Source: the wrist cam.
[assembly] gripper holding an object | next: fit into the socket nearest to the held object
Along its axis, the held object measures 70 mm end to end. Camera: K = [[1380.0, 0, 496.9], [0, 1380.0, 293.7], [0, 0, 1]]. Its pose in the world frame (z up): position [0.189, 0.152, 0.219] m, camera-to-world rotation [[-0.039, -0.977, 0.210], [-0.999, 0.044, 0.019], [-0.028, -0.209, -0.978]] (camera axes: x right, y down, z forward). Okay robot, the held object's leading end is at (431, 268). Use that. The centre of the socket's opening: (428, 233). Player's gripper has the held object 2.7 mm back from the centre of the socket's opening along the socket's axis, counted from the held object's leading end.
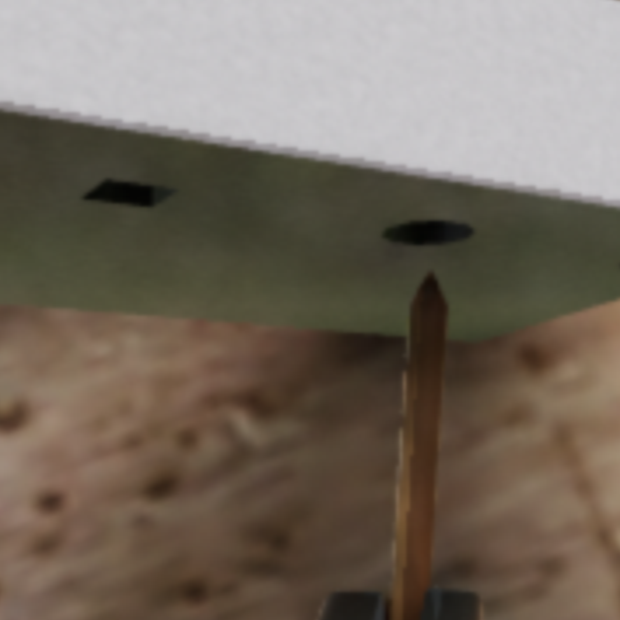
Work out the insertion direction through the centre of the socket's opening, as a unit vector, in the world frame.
[1.00, 0.00, 0.00]
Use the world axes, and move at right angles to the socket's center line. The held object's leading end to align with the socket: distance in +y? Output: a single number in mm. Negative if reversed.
-0.2
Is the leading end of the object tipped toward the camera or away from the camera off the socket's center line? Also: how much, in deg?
16 degrees toward
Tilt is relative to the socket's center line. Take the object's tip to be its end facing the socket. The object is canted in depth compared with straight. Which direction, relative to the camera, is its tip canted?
Toward the camera
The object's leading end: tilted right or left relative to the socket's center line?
right
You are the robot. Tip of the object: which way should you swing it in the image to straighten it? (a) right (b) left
b
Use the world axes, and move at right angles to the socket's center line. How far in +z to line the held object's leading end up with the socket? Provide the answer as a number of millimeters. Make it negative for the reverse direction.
5.8
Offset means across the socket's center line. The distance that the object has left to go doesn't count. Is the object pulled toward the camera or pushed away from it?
pushed
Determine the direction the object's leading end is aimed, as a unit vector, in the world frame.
[0.96, -0.11, 0.26]
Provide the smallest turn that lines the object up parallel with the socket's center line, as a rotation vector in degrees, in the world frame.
[0, 15, 6]
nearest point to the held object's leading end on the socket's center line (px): (429, 256)
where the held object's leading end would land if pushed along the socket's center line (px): (430, 245)
